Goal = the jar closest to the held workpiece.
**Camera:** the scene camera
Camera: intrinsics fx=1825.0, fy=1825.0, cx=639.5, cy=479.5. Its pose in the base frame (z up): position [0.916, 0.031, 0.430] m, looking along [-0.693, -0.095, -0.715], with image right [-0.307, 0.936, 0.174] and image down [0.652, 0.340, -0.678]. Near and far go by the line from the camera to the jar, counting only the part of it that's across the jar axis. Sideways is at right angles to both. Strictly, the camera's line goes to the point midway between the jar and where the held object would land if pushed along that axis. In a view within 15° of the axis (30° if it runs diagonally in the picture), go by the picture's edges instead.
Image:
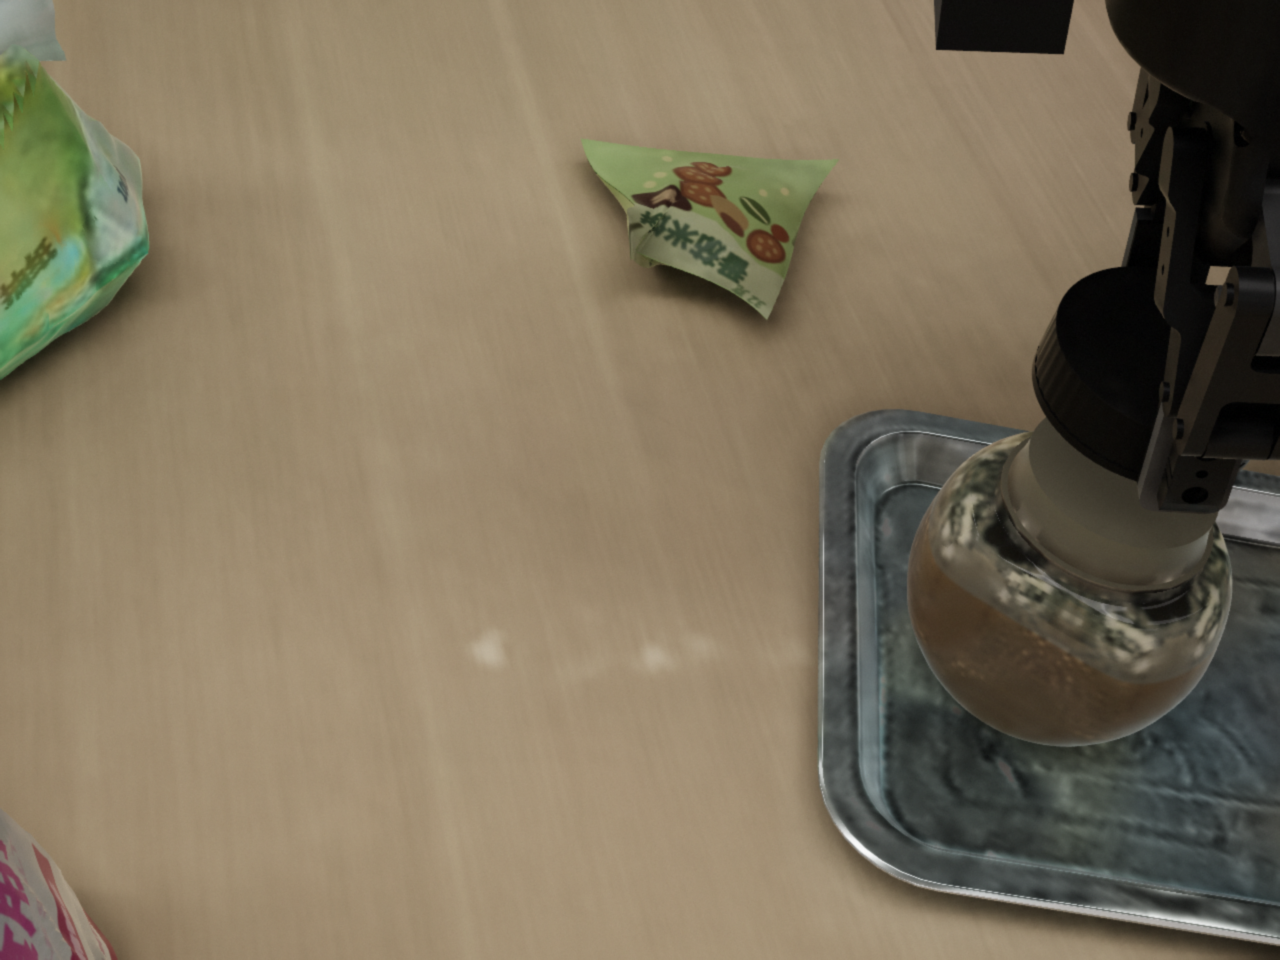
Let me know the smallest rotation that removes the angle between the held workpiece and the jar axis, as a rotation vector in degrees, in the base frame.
[0, -3, 0]

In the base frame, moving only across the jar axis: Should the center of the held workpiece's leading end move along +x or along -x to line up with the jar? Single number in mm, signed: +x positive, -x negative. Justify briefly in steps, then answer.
Move right ≈ 4.5 mm, along [0.19, 0.98, 0.00]
Move to the far side ≈ -1.0 mm, along [-0.98, 0.19, 0.00]
x: 4.5 × 0.19 + -1.0 × -0.98 = 1.8 mm
Answer: 1.8

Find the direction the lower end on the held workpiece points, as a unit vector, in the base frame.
[-0.06, -0.01, -1.00]

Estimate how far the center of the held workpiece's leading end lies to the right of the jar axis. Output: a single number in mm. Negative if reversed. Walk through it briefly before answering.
Lower end at (1145, 398), jar at (1124, 474)
Gap along the axis ≈ 26.1 mm
Pushed straight on, it lands at (1110, 464)
Its miss has a component of 16.5 px left
Scale that way ≈ 3.67 px/mm
Offset = 16.5 / 3.67 = 4.5 mm
Answer: -4.5

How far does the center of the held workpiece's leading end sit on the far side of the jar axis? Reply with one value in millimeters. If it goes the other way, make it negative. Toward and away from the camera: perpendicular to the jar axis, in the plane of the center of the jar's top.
1.0

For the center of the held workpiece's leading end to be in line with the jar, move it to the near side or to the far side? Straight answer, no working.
Near side

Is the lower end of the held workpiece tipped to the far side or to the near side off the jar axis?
Far side

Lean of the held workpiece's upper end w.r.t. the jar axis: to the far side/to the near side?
Near side
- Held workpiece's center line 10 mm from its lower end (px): (1158, 373)
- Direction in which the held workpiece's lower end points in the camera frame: [-0.16, 0.64, 0.75]
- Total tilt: 3 degrees
